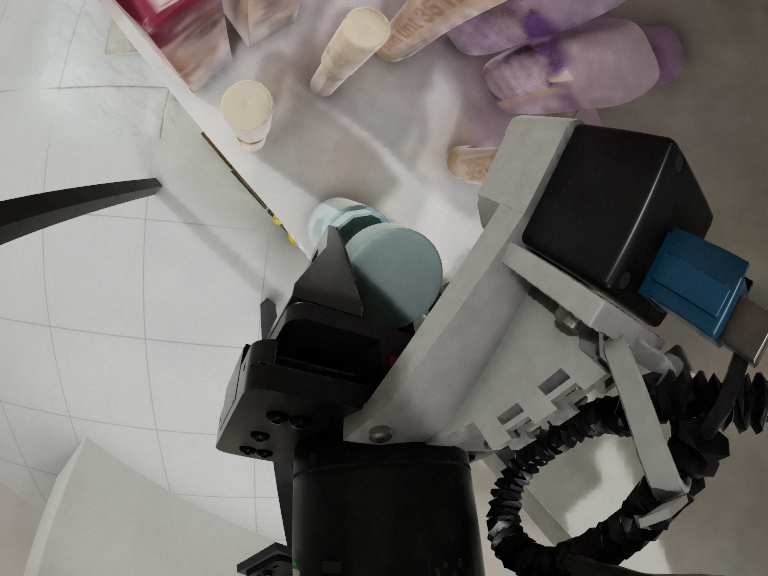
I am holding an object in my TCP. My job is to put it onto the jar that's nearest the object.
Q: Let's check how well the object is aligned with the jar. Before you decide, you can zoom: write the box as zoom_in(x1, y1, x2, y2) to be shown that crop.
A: zoom_in(290, 160, 470, 340)
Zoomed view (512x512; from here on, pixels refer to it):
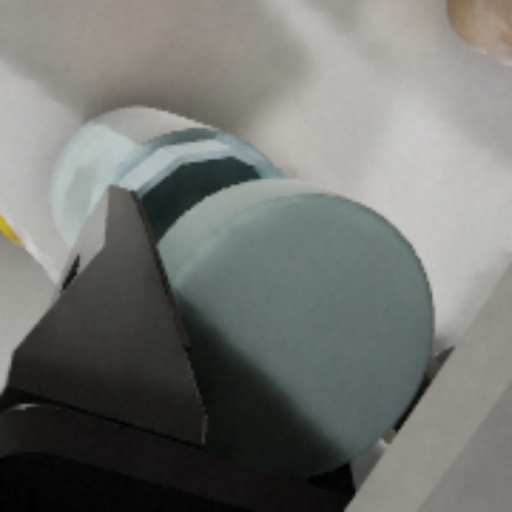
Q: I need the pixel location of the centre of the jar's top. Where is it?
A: (216, 252)
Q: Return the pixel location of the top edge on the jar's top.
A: (215, 148)
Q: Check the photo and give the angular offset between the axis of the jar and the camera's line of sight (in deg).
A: 21
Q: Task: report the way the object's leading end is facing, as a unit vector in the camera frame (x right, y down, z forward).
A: [-0.33, -0.32, 0.89]
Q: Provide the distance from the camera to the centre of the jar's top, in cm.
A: 17.2 cm
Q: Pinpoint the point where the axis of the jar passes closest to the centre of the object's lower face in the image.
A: (261, 285)
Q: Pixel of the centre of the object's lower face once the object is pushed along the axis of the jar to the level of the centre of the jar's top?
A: (221, 277)
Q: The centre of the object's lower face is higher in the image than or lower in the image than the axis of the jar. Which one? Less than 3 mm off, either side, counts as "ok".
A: Lower
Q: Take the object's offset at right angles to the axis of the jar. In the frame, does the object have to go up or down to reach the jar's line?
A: It has to go up in the frame.
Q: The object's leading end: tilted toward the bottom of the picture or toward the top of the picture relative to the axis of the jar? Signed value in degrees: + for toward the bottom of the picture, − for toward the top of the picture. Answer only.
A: 0
